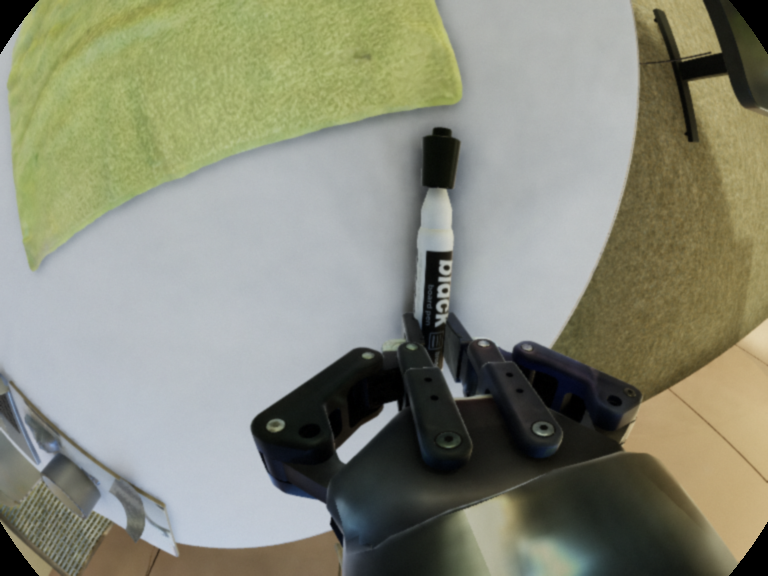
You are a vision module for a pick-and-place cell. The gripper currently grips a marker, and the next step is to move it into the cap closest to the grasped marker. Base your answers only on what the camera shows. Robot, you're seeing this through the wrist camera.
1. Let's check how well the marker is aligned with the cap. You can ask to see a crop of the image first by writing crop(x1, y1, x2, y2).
crop(370, 150, 480, 260)
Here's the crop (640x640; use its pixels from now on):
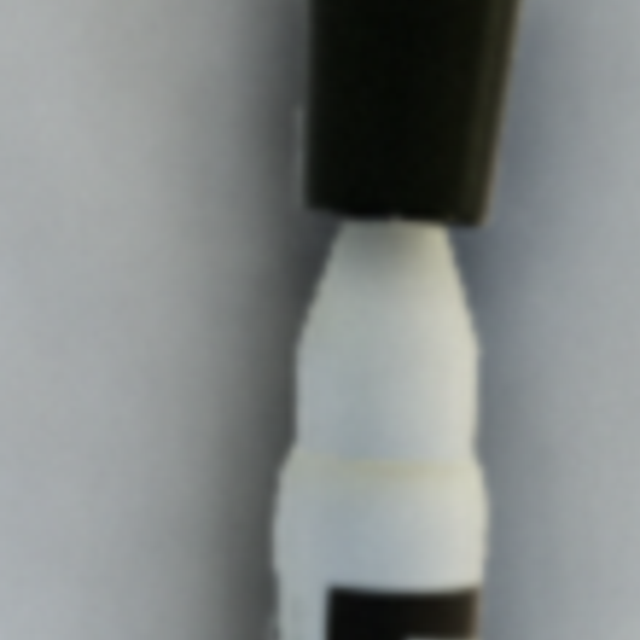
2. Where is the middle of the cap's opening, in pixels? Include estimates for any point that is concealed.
(393, 213)
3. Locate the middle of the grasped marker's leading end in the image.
(393, 223)
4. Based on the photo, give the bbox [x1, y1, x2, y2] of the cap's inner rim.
[301, 203, 483, 223]
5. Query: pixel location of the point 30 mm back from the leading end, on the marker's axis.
(377, 589)
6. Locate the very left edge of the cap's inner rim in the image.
(301, 204)
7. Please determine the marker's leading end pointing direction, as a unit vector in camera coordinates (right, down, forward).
[0.02, -0.95, -0.30]
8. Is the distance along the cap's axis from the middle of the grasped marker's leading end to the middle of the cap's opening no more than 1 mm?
Yes
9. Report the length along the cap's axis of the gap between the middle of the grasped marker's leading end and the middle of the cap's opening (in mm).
0.8 mm
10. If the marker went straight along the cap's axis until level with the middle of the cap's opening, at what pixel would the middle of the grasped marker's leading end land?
(394, 213)
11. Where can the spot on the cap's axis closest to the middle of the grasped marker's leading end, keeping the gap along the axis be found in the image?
(392, 223)
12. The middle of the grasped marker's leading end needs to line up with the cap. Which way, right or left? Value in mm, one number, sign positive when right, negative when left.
-0.1
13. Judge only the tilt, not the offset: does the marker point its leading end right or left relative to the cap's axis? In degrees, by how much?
Left, 3°
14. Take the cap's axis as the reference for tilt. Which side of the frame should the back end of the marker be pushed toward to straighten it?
Left
